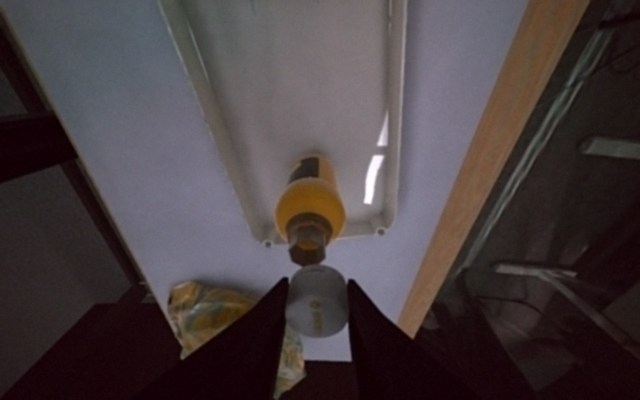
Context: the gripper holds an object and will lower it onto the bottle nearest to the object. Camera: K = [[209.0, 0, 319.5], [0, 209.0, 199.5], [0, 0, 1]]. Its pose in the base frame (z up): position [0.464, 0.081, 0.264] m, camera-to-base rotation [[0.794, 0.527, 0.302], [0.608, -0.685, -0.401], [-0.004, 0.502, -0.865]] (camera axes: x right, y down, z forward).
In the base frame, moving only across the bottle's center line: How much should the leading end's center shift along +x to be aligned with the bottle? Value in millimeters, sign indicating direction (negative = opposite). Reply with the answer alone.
-3.8
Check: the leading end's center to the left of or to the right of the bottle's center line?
right
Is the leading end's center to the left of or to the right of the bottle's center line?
right
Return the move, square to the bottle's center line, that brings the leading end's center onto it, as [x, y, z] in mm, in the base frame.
[-3.8, -7.4, 0.0]
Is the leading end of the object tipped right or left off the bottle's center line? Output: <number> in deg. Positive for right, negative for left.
1
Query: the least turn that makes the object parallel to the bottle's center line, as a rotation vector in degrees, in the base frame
[4, 4, 0]
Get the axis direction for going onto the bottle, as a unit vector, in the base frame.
[0.00, 0.00, -1.00]
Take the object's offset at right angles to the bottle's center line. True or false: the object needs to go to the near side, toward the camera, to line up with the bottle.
False
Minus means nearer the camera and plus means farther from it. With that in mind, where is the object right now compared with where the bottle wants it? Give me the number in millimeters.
-3.9 mm
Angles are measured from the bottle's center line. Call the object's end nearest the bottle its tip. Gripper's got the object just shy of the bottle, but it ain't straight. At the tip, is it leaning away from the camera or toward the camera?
Away
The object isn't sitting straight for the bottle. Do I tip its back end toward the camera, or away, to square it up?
Away
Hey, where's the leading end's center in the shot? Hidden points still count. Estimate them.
(318, 286)
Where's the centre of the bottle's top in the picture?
(307, 254)
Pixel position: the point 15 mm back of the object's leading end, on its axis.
(317, 311)
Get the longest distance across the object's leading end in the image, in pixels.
57 px
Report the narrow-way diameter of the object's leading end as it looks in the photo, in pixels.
42 px
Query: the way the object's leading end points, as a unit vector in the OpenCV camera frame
[0.02, -0.42, 0.91]
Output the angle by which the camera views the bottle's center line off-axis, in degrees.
45°
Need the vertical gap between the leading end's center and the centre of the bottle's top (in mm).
27.3 mm
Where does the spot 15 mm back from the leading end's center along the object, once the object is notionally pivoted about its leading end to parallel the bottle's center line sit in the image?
(317, 312)
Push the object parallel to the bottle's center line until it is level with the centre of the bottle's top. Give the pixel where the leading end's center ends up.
(318, 250)
